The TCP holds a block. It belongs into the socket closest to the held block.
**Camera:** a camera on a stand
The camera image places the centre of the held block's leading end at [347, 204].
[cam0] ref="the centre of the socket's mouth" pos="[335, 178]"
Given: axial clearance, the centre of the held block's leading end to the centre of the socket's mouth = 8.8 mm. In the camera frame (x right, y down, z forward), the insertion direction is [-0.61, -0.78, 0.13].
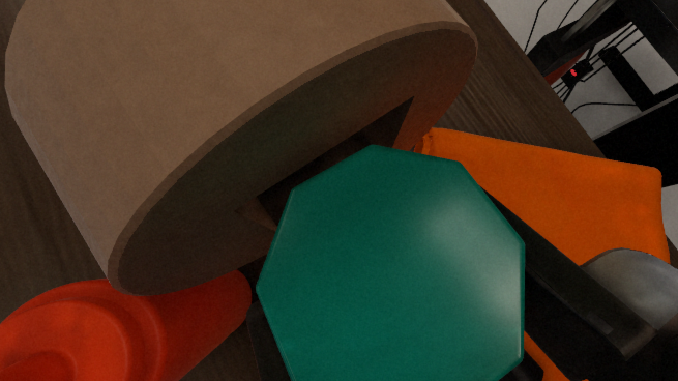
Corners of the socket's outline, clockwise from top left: [232, 211], [415, 94], [385, 163], [283, 234]
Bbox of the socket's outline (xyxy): [232, 94, 415, 234]
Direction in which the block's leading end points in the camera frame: [-0.55, -0.76, 0.35]
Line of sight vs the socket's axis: 76.4°
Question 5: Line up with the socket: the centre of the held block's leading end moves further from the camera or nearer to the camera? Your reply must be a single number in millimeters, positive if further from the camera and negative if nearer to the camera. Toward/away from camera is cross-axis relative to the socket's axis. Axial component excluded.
+9.2
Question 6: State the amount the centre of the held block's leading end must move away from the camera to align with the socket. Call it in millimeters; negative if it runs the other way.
+9.2
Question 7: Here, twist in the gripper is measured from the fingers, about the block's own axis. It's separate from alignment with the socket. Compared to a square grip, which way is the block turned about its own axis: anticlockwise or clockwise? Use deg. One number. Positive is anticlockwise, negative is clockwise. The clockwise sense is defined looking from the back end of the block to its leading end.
+0.2
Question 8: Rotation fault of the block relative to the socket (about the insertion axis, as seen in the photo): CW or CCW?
CCW
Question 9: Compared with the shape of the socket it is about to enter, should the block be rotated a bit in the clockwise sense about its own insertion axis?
Yes
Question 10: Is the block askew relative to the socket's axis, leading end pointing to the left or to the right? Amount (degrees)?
3.7° right
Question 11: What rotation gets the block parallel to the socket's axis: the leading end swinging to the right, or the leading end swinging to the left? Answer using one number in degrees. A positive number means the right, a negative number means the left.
-3.7
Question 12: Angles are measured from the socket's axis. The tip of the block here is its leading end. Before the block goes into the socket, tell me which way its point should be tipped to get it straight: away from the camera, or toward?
Toward
